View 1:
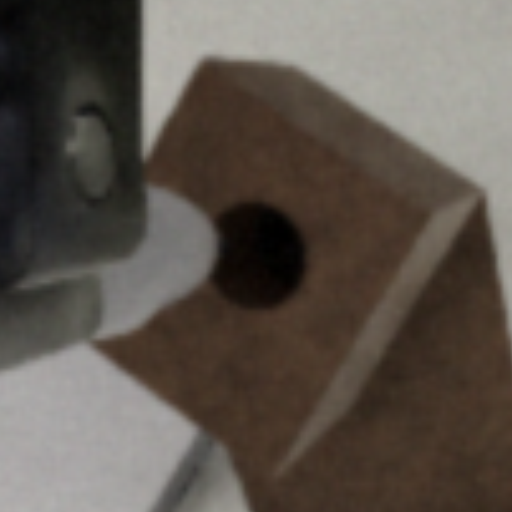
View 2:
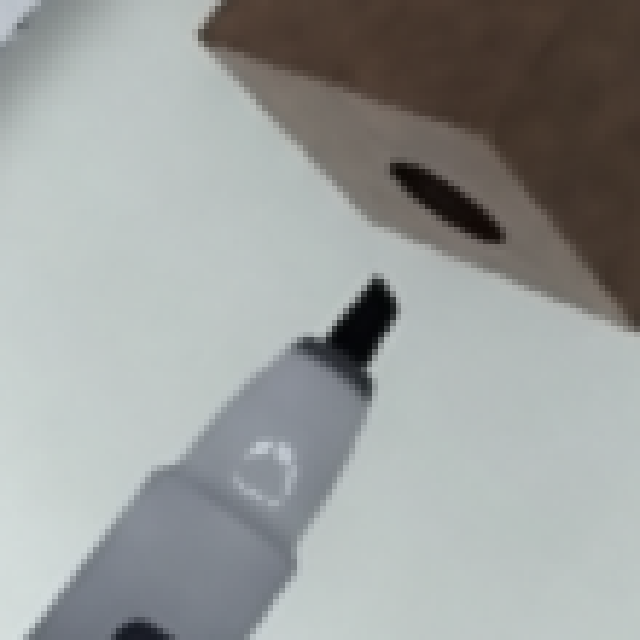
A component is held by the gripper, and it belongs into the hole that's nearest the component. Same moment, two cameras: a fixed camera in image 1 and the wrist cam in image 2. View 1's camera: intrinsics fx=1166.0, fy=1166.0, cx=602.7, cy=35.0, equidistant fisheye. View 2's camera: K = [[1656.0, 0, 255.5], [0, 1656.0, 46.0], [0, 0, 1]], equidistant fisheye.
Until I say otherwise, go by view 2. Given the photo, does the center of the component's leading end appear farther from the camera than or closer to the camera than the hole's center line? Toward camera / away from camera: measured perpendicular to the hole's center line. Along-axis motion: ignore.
Closer

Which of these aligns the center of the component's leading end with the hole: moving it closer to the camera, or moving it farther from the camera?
Farther

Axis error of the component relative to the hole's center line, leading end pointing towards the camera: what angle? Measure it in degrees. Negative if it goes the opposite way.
-5

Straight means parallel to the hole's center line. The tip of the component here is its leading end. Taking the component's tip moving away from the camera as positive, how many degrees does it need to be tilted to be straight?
-5°
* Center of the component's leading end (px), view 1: (216, 242)
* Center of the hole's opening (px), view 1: (253, 256)
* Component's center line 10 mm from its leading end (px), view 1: (179, 245)
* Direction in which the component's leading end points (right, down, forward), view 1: [0.09, 0.14, 0.99]
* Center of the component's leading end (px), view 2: (389, 290)
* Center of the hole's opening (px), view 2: (446, 203)
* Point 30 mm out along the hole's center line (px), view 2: (272, 451)
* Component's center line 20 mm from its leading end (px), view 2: (270, 458)
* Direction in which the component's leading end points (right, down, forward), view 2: [0.58, -0.74, 0.34]
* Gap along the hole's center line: 11.1 mm
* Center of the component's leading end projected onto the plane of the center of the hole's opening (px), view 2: (453, 198)
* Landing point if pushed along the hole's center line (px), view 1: (249, 232)

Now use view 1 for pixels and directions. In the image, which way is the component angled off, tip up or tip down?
Tip down

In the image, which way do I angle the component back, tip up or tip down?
Tip up
